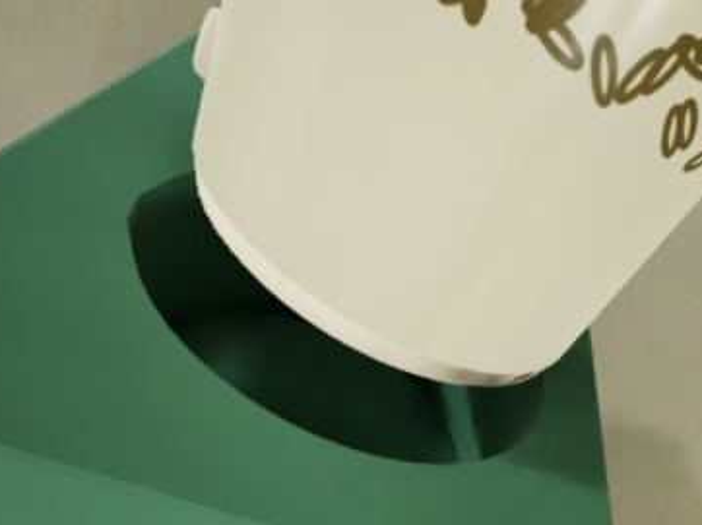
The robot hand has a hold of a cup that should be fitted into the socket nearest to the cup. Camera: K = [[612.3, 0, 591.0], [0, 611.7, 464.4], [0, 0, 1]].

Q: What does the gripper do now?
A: Tilt the cup's tail end 2° to the near side, pivoting on its leading end. Shift the cup 5 mm to the near side. Then guide it straight in.
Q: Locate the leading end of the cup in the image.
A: [397, 264]
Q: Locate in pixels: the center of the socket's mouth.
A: [374, 304]
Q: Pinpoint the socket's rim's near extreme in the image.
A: [306, 434]
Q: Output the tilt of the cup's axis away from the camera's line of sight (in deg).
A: 62°
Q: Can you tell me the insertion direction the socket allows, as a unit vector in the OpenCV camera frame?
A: [-0.58, 0.59, 0.56]
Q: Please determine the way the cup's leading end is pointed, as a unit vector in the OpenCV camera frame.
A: [-0.59, 0.61, 0.53]
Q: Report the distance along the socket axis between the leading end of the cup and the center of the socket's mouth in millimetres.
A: 6 mm
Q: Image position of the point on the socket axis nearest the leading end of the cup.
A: [388, 278]
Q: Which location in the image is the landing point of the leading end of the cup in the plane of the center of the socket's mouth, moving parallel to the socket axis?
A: [384, 289]
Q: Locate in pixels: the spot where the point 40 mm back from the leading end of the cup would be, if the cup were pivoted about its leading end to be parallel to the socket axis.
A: [521, 30]
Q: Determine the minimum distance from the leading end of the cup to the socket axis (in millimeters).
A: 5 mm
